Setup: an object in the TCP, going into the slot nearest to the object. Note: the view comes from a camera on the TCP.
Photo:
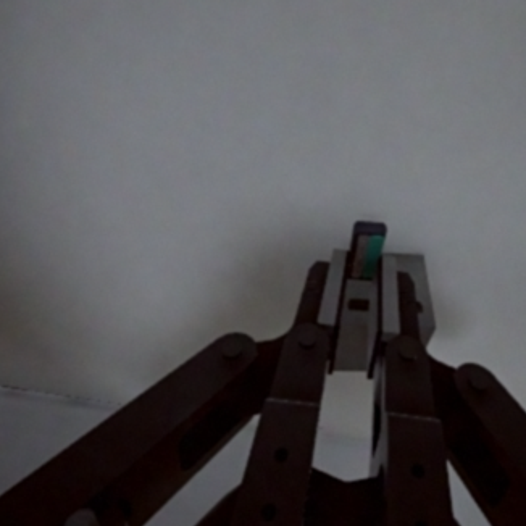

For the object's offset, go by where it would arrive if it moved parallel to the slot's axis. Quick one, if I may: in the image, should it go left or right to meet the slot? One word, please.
right
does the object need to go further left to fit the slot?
no
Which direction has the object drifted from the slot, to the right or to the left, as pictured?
It has drifted to the left.
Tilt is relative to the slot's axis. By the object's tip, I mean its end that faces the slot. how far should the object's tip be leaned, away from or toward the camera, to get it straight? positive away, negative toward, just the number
-11°
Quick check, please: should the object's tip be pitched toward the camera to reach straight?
Yes
